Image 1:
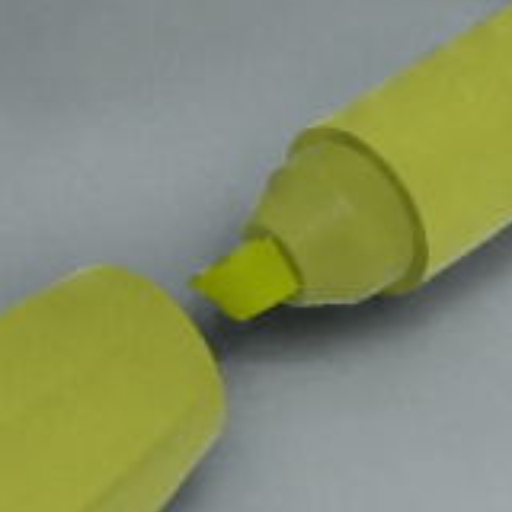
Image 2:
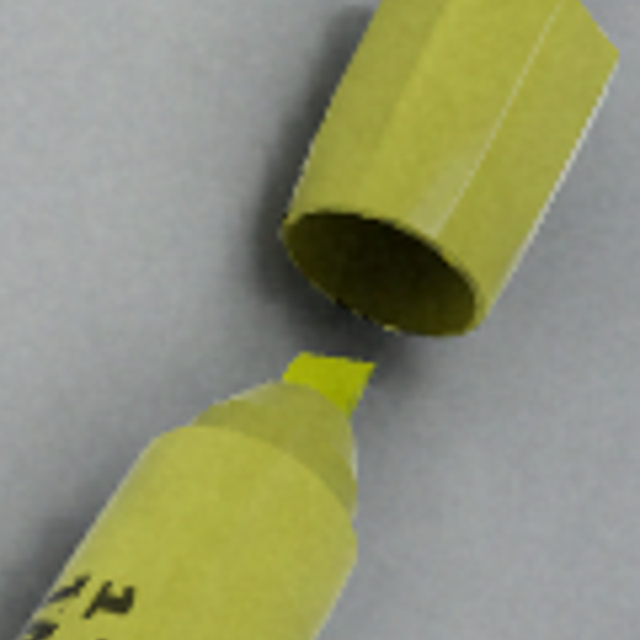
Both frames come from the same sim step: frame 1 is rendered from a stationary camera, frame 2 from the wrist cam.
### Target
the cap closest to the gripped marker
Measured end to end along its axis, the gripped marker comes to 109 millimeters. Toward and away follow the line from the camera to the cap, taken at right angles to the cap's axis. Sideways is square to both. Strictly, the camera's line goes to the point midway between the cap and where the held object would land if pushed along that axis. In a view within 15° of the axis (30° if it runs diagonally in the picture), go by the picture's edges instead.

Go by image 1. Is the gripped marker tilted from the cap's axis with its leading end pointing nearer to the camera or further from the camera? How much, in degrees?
further, 14°
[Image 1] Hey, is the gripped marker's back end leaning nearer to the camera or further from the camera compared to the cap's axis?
nearer
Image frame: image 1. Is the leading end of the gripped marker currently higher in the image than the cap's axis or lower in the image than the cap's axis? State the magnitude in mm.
higher, 0.5 mm
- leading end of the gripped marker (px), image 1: (201, 302)
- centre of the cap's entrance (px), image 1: (141, 357)
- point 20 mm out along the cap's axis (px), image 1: (297, 237)
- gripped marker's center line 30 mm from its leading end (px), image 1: (466, 131)
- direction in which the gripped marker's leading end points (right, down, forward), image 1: [-0.81, 0.48, -0.32]
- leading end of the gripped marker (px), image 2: (349, 356)
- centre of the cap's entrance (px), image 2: (381, 273)
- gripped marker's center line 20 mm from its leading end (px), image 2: (228, 560)
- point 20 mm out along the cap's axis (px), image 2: (265, 507)
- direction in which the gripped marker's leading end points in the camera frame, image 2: [0.34, -0.65, 0.67]
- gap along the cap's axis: 7.2 mm
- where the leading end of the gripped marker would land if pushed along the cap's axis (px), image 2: (390, 274)
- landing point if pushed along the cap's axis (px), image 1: (139, 349)
